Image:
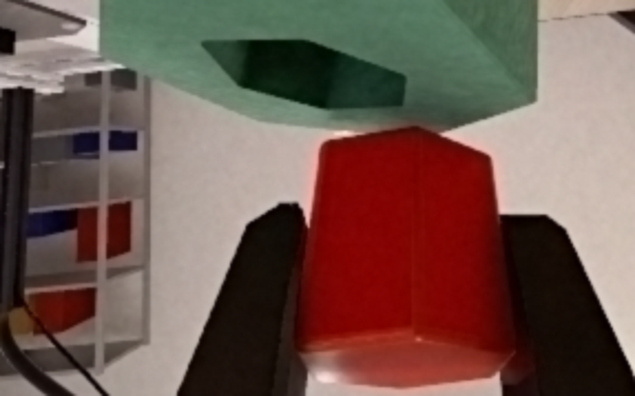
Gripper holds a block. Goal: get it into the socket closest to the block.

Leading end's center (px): [407, 171]
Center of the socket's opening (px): [315, 80]
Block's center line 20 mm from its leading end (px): [408, 256]
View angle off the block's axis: 60°
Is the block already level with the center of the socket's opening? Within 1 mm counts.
No
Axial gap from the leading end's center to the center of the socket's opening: 12.8 mm
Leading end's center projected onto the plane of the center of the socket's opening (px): [414, 119]
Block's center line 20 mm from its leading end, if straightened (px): [396, 262]
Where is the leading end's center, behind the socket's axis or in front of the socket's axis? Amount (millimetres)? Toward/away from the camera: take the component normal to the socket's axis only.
17.8 mm behind
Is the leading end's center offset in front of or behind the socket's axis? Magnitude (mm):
17.8 mm behind
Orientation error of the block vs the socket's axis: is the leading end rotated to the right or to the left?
Left
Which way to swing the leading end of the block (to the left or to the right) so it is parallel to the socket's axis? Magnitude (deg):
4° right
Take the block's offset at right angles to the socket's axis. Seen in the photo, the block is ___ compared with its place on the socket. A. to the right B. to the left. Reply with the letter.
A
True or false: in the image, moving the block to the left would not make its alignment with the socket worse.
True
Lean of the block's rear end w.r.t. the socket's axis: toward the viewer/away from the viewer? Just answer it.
Toward
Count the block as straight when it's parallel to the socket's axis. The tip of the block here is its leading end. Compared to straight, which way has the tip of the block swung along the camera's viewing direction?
Away from the camera
